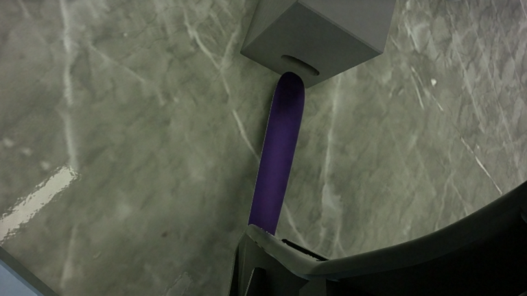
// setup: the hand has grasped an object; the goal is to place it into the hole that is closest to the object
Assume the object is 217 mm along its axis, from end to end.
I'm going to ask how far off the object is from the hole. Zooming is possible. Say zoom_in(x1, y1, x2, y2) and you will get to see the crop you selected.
zoom_in(220, 20, 400, 200)
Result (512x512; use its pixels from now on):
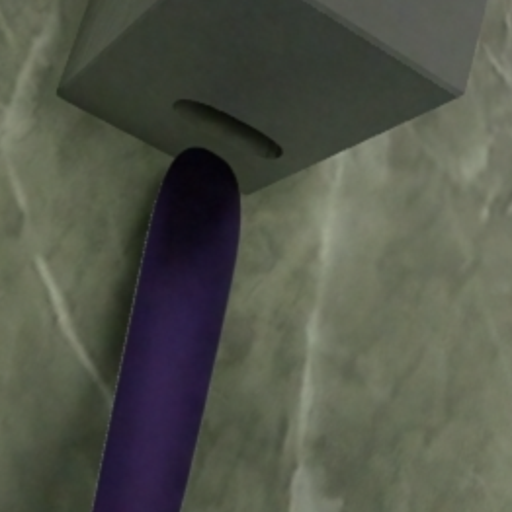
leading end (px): [211, 155]
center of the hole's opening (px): [228, 129]
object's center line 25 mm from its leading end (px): [185, 270]
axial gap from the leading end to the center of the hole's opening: 4.6 mm
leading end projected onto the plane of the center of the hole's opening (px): [217, 133]
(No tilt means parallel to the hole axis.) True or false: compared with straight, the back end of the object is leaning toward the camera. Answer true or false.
true
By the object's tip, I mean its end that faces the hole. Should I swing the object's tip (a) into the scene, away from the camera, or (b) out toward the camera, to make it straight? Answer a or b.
b
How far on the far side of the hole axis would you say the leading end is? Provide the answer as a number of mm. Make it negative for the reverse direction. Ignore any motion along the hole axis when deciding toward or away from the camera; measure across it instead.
2.6
